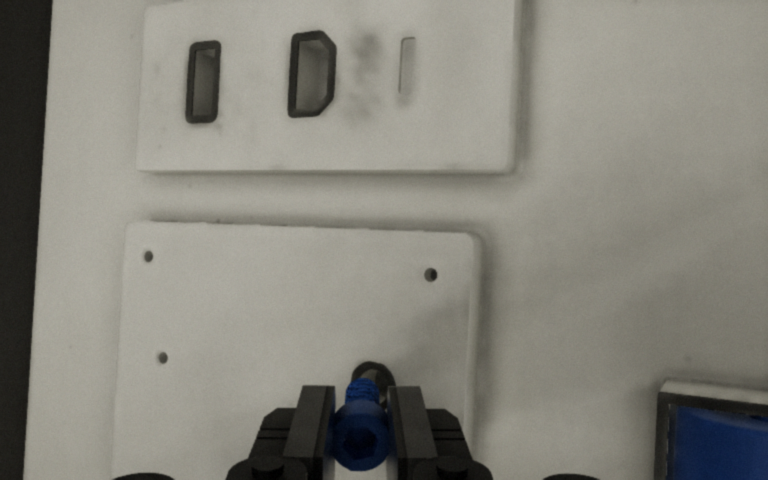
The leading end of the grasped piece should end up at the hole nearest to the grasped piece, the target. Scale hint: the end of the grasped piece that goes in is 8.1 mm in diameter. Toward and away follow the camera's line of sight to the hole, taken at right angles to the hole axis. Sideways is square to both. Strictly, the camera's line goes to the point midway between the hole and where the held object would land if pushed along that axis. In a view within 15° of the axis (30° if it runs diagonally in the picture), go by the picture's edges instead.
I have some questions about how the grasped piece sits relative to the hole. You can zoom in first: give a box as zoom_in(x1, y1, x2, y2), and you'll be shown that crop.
zoom_in(260, 300, 440, 480)
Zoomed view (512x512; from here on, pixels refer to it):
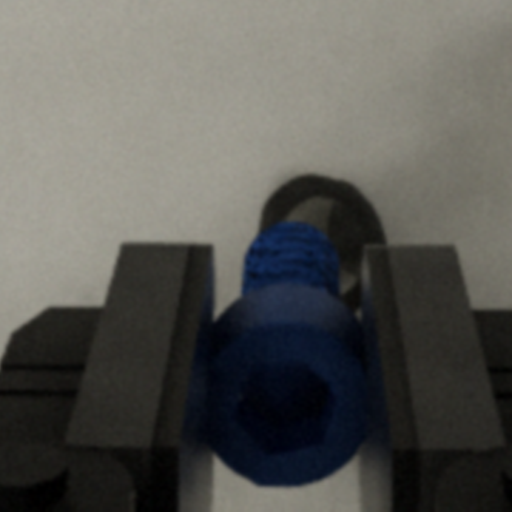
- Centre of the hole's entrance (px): (321, 247)
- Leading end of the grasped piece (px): (291, 264)
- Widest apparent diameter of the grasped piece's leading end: 96 px
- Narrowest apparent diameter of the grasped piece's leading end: 91 px
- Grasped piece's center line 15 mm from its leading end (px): (290, 332)
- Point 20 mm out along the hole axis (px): (207, 283)
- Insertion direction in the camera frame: [0.44, 0.04, 0.90]
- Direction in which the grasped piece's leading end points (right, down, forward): [-0.03, -0.15, 0.99]
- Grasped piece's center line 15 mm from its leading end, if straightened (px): (203, 293)
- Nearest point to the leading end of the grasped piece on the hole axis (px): (287, 258)
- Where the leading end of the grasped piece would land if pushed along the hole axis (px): (324, 253)

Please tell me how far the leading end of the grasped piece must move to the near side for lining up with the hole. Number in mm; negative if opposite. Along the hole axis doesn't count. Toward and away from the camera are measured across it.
0

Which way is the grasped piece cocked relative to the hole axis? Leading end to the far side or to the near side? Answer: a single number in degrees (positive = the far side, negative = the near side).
+22.5

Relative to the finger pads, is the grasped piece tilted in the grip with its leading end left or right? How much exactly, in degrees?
0.2° left
